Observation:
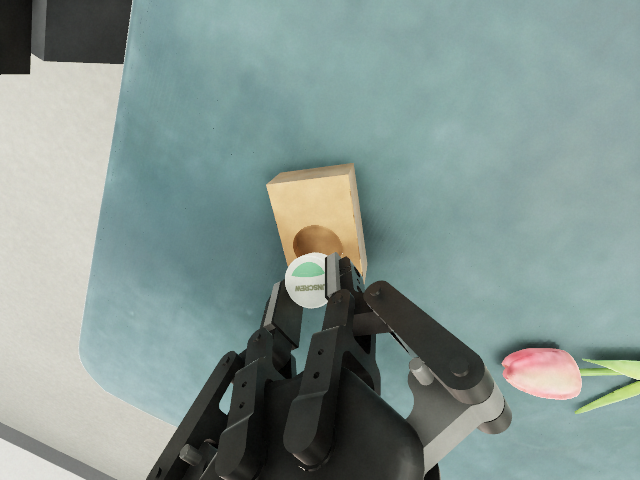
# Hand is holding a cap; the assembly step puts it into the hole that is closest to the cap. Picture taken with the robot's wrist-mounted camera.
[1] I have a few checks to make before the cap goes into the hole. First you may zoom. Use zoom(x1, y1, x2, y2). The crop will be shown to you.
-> zoom(240, 200, 380, 340)
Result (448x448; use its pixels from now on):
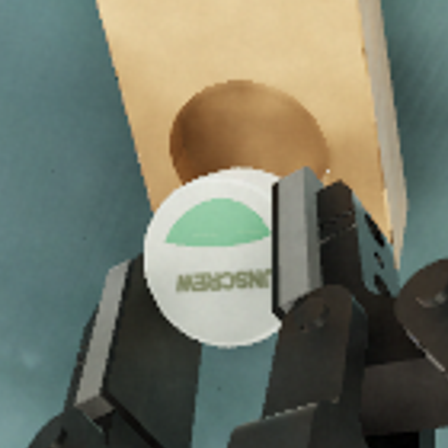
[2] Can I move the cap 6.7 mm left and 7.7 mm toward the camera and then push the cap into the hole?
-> Not yet. Tilt the cap's back end 14° right and 21° away from the camera, pivoting on its leading end. Then make that move, and slide it straight in.
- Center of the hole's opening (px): (248, 155)
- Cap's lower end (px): (245, 249)
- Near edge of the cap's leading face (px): (283, 179)
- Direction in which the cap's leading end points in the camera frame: [0.31, -0.05, 0.95]
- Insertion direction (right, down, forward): [0.21, -0.46, 0.86]
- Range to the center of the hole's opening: 20.4 cm
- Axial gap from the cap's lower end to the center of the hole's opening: 19.9 mm
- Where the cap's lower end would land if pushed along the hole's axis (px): (265, 196)
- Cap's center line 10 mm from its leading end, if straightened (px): (233, 280)
